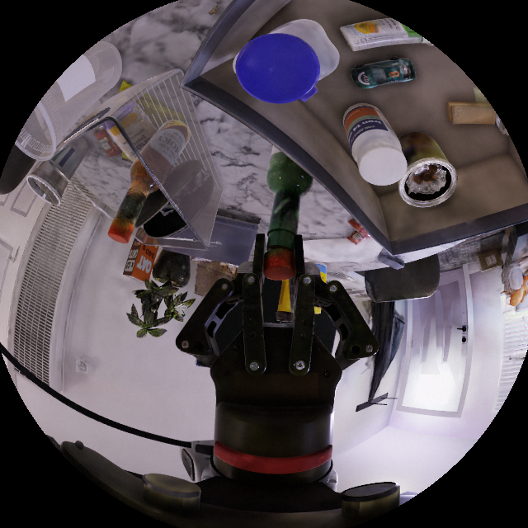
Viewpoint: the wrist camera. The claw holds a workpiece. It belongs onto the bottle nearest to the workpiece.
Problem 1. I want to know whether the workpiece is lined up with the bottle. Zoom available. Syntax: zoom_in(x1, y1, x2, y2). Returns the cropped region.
zoom_in(220, 220, 320, 320)
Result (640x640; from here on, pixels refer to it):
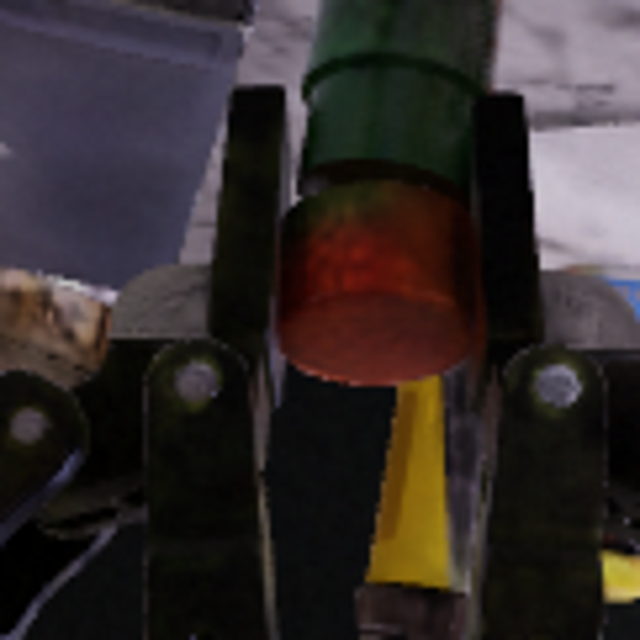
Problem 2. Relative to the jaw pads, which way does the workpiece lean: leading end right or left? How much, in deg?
0°
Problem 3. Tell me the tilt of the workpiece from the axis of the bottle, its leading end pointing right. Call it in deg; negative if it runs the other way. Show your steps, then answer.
Leading end at (376, 236)
10 mm back along its center line: (377, 305)
If it were straight, that would be at (366, 310)
The difference has a component of 9.9 px right
At about 8.07 px/mm, that's 9.9 / 8.07 = 1.2 mm
Its rear end leans asin(1.2 / 10) = 7° that way, so its leading end points left
=> -7
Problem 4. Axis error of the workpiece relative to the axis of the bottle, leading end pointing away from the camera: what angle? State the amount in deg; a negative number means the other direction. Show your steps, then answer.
Leading end at (376, 236)
10 mm back along its center line: (377, 305)
If it were straight, that would be at (366, 310)
The difference has a component of 4.4 px towards the camera
At about 2.65 px/mm, that's 4.4 / 2.65 = 1.7 mm
Its rear end leans asin(1.7 / 10) = 10° that way, so its leading end points away from the camera
=> 10
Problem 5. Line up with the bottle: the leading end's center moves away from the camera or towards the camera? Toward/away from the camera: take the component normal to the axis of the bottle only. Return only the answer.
towards
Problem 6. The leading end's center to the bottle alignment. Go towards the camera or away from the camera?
towards
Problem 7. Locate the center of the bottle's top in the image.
(383, 199)
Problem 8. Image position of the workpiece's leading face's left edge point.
(274, 233)
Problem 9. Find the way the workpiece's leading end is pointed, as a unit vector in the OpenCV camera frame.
[0.04, -0.87, 0.50]
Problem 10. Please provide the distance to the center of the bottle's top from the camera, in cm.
15.5 cm
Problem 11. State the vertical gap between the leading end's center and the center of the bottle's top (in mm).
4.0 mm
